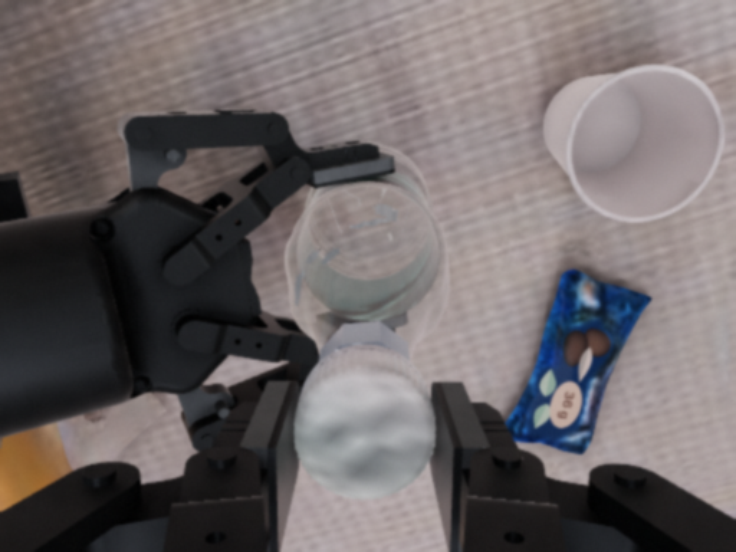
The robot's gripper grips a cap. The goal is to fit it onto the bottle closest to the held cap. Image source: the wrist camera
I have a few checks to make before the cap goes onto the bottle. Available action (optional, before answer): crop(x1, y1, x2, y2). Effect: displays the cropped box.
crop(270, 300, 520, 550)
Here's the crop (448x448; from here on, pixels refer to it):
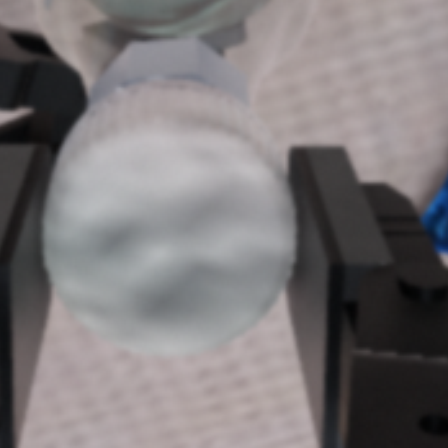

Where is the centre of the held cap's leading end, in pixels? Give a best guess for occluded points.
(169, 190)

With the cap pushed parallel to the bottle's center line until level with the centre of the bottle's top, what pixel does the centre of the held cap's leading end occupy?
(171, 137)

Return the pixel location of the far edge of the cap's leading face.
(166, 298)

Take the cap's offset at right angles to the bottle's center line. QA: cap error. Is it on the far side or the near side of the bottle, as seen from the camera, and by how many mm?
Near side, 2 mm

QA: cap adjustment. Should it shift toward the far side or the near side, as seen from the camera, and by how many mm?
Far side, 2 mm

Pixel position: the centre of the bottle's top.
(169, 150)

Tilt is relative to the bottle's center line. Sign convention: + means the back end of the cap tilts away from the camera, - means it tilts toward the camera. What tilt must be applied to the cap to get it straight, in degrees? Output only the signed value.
+8

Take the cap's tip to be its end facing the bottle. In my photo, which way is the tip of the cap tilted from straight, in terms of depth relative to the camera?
Away from the camera
